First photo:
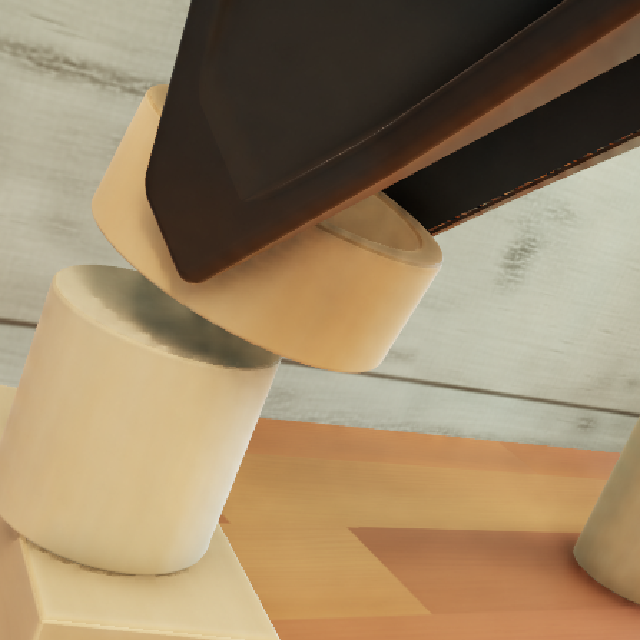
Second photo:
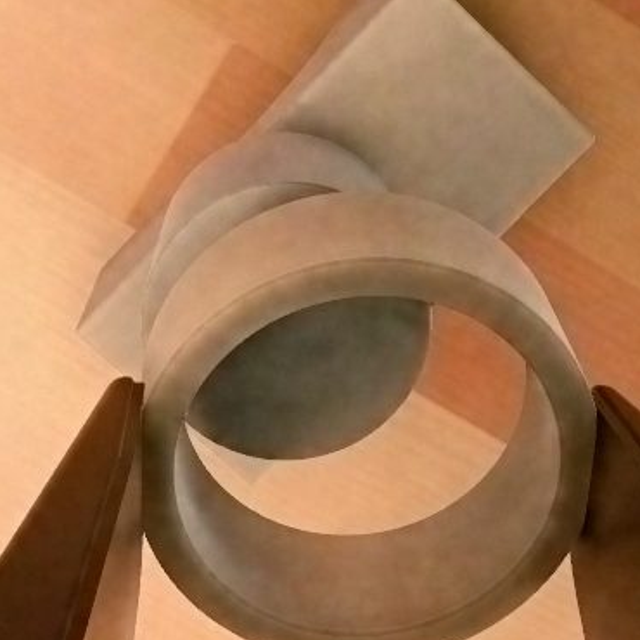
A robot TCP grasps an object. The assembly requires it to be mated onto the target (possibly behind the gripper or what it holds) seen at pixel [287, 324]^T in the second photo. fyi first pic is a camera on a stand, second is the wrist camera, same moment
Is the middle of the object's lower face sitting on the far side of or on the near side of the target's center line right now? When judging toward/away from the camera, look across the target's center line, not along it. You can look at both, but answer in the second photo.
Far side
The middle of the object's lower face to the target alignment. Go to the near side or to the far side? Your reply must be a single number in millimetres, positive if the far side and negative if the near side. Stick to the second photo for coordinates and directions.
-5.0
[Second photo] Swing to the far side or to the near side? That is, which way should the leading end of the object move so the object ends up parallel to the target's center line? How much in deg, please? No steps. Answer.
Far side, 9°
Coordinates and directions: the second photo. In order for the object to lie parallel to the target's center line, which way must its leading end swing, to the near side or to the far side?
Far side
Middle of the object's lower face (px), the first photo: (241, 278)
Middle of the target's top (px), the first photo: (171, 312)
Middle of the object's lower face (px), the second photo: (354, 386)
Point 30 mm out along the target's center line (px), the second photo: (293, 442)
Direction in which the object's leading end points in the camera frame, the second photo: [-0.07, -0.35, 0.93]
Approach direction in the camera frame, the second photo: [-0.05, -0.20, 0.98]
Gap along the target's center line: 6.0 mm
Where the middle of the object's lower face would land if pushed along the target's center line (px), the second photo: (350, 365)
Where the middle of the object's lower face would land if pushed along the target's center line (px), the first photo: (224, 322)
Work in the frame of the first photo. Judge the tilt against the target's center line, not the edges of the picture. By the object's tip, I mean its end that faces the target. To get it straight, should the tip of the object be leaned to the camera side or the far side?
Lean it 3° to the camera side.
